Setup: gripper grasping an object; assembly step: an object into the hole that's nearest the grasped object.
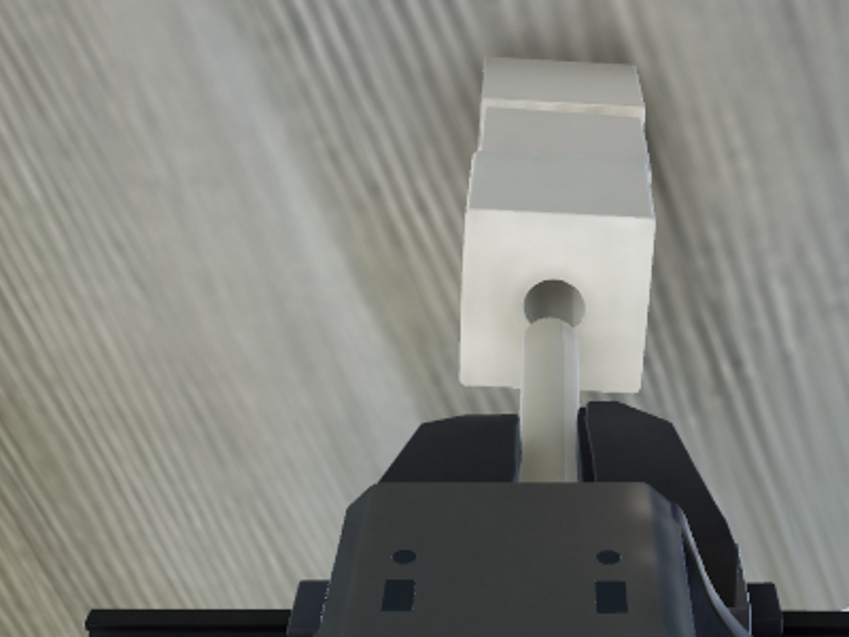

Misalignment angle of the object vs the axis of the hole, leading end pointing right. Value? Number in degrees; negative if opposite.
0.7
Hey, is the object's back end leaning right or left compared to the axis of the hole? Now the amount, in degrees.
left, 0.7°
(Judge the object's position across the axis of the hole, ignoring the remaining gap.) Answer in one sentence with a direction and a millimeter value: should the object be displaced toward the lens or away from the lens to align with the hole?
It should be displaced 4.7 mm toward the lens.
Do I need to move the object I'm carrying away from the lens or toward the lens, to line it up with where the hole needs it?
I need to move it toward the lens.
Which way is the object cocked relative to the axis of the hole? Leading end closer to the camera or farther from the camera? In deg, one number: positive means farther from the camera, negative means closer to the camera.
-1.0
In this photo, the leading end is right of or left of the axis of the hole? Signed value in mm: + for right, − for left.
-0.7
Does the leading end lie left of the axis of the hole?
yes
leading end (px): (550, 340)
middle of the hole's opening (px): (553, 307)
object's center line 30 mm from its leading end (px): (549, 443)
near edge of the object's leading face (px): (549, 316)
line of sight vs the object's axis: 28.2°
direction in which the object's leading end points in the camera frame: [0.05, -0.49, 0.87]
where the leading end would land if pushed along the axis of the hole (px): (549, 334)
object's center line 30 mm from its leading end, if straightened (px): (552, 440)
